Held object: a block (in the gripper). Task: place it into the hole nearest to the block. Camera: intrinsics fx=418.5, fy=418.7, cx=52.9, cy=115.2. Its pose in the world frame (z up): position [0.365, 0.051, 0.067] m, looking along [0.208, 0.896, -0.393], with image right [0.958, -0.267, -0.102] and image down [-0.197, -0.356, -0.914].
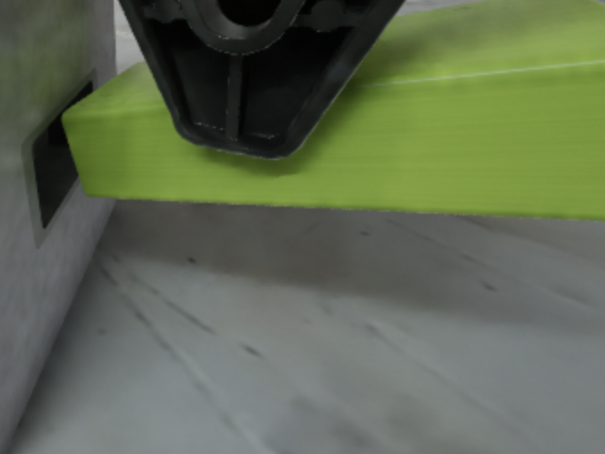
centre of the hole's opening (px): (70, 145)
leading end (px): (111, 122)
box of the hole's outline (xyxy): [31, 77, 97, 232]
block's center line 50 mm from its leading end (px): (502, 90)
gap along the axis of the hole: 0.0065 m
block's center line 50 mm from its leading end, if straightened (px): (461, 147)
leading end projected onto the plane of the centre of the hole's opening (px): (78, 120)
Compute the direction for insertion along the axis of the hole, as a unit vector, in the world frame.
[-0.79, 0.61, 0.00]
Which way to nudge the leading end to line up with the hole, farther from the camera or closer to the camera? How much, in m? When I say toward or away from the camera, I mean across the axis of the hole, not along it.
closer, 0.0031 m
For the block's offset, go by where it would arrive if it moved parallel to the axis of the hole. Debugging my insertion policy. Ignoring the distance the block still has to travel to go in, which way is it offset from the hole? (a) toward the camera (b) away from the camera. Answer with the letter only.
b
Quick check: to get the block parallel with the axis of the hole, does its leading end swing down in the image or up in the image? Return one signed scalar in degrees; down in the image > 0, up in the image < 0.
-7.0
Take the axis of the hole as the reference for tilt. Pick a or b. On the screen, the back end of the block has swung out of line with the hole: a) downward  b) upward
b
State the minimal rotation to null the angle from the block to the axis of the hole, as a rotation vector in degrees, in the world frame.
[9, 11, 11]
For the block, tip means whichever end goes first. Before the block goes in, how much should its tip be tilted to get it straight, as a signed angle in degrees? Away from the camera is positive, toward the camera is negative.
-16.7°
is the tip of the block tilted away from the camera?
yes
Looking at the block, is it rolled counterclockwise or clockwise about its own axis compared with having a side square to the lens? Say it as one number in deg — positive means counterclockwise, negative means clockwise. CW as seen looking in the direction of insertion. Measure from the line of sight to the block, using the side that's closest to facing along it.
20.3
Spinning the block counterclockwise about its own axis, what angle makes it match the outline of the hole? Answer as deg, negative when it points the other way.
1.6
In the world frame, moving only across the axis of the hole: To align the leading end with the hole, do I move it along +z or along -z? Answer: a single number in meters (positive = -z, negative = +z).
0.0029
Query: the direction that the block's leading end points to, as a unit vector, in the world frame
[-0.63, 0.74, -0.24]
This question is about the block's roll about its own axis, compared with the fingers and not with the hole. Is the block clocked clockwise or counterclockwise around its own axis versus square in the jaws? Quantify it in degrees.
counterclockwise, 1.1°
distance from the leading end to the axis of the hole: 0.0057 m
